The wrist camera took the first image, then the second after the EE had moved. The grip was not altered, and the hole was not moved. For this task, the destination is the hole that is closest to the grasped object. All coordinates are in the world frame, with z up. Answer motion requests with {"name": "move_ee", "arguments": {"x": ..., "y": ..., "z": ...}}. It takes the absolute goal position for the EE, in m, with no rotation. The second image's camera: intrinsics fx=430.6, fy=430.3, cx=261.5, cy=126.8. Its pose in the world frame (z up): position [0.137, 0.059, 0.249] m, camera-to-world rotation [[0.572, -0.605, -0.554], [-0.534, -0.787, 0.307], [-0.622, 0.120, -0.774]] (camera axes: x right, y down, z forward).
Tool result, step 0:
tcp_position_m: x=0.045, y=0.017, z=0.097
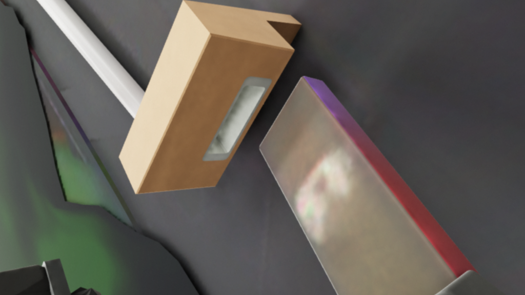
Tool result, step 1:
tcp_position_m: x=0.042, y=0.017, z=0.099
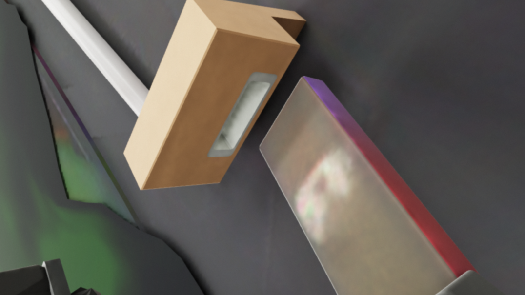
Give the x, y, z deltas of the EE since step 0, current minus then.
x=-0.003, y=0.000, z=0.002

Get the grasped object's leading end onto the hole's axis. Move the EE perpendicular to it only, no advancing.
{"name": "move_ee", "arguments": {"x": 0.021, "y": 0.014, "z": 0.108}}
